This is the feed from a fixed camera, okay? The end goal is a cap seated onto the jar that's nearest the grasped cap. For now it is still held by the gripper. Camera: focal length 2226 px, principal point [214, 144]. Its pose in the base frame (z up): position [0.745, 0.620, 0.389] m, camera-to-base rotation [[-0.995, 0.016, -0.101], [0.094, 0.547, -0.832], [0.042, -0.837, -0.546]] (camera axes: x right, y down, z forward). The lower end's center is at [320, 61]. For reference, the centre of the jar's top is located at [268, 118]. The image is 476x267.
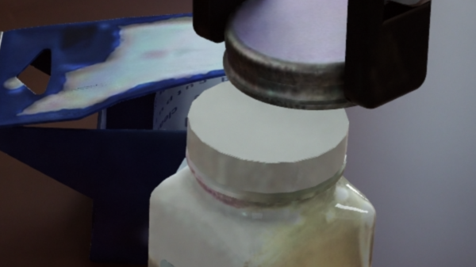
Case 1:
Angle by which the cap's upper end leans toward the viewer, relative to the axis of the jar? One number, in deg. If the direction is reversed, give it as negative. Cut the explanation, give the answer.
-1

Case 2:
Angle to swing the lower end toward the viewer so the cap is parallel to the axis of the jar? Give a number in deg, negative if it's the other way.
-1

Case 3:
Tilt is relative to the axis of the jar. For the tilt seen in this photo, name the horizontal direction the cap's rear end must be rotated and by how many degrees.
Right, 5°

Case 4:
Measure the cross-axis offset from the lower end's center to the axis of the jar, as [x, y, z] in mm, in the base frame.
[8.5, -17.1, 0.0]

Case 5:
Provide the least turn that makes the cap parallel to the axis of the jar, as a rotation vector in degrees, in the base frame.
[-2, -5, 0]

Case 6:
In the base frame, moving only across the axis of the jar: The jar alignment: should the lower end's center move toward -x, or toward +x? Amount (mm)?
+x, 8.5 mm

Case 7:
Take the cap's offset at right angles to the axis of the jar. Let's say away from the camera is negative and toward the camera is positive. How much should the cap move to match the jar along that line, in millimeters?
-15.5 mm

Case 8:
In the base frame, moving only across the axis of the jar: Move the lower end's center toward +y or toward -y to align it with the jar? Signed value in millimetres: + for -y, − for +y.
17.1
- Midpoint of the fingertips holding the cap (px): [304, 68]
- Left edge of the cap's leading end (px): [222, 63]
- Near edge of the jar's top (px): [264, 162]
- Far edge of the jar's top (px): [272, 76]
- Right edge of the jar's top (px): [349, 124]
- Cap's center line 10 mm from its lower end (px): [319, 23]
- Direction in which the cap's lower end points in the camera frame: [0.05, 0.85, 0.52]
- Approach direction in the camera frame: [-0.04, 0.84, 0.55]
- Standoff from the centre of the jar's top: 26.0 mm
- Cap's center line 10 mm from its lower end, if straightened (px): [323, 23]
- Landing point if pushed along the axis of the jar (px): [313, 157]
